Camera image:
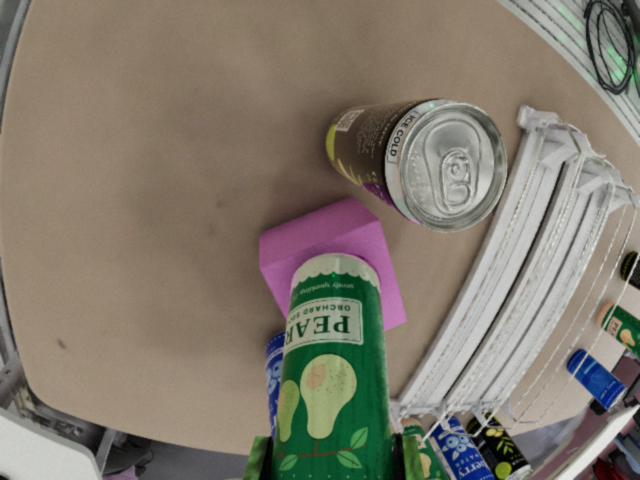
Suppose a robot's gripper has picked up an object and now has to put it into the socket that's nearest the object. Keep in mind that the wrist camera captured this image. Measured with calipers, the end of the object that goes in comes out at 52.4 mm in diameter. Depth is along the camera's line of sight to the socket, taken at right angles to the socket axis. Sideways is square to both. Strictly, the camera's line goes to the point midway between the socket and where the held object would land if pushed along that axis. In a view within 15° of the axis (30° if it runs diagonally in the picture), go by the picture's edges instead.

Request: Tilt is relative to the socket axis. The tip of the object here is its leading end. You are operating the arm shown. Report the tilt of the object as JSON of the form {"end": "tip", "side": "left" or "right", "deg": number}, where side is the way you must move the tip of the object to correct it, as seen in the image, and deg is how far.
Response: {"end": "tip", "side": "left", "deg": 20}

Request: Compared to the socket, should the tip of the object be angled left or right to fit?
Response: Left.

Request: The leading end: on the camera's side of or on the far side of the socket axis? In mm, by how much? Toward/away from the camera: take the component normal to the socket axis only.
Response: camera's side, 18.0 mm

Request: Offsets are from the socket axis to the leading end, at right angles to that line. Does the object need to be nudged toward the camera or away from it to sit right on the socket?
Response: Away from it

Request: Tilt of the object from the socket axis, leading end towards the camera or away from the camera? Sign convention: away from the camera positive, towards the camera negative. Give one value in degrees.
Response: -17

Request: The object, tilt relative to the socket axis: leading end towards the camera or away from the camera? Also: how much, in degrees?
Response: towards, 17°

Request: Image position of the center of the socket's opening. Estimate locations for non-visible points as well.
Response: (341, 291)

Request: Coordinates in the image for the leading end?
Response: (335, 278)

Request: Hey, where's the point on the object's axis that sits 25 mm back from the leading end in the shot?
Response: (335, 312)

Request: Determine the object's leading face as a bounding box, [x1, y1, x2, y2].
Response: [296, 251, 374, 301]

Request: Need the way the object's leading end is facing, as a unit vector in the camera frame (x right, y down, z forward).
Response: [0.04, -0.69, 0.72]

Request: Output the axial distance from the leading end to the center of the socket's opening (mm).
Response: 12.0 mm

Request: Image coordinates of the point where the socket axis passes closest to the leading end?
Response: (346, 300)

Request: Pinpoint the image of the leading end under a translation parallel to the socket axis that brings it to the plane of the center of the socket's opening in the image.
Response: (331, 269)
